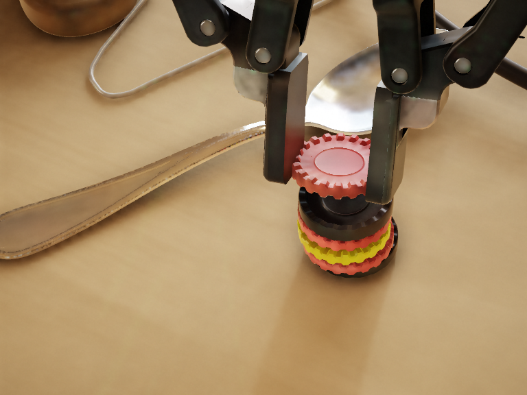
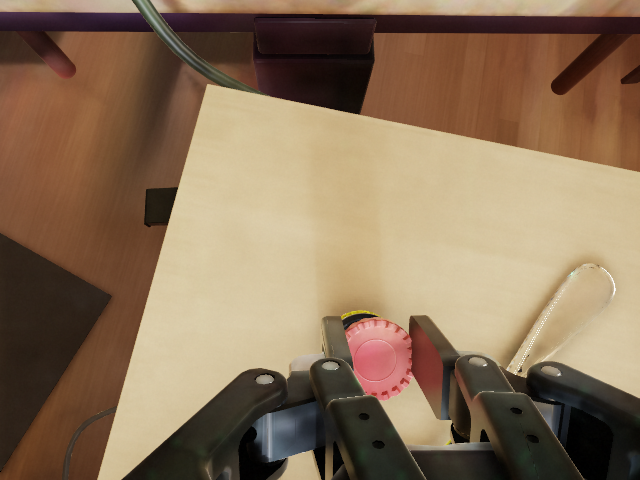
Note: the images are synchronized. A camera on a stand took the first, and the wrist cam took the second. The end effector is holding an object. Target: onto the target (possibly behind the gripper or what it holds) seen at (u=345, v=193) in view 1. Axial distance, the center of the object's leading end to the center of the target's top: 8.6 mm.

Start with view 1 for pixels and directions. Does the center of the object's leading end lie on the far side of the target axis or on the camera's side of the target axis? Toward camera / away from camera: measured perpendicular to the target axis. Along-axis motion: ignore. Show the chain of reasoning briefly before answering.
Leading end at (339, 171), target at (345, 193)
Gap along the axis ≈ 8.6 mm
Pushed straight on, it lands at (339, 188)
Its miss has a component of 4.8 px away from the camera
Scale that way ≈ 2.27 px/mm
Offset = 4.8 / 2.27 = 2.1 mm
Answer: Far side
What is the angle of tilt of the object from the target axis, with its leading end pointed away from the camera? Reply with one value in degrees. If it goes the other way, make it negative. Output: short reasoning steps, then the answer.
Leading end at (339, 171)
10 mm back along its center line: (339, 146)
If it were straight, that would be at (338, 151)
The difference has a component of 5.6 px away from the camera
At about 2.28 px/mm, that's 5.6 / 2.28 = 2.5 mm
Its back end leans asin(2.5 / 10) = 14° that way, so its leading end points towards the camera
Answer: -14
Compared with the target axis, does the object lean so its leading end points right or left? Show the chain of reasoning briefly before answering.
Leading end at (339, 171)
10 mm back along its center line: (339, 146)
If it were straight, that would be at (338, 151)
The difference has a component of 1.9 px right
At about 3.1 px/mm, that's 1.9 / 3.1 = 0.6 mm
Its back end leans asin(0.6 / 10) = 3° that way, so its leading end points left
Answer: Left
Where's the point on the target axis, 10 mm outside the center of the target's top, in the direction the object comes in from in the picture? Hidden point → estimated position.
(345, 173)
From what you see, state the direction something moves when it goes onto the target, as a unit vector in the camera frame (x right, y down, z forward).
[0.08, 0.64, 0.76]
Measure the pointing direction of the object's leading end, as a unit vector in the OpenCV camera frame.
[0.01, 0.81, 0.58]
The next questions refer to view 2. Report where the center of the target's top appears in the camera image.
(364, 352)
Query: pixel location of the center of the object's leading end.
(373, 356)
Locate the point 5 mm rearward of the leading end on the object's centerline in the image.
(376, 361)
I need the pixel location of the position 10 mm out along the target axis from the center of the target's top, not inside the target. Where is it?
(367, 353)
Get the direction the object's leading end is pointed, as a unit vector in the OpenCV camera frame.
[-0.06, -0.06, 1.00]
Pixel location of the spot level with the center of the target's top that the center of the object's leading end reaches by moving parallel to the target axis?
(370, 355)
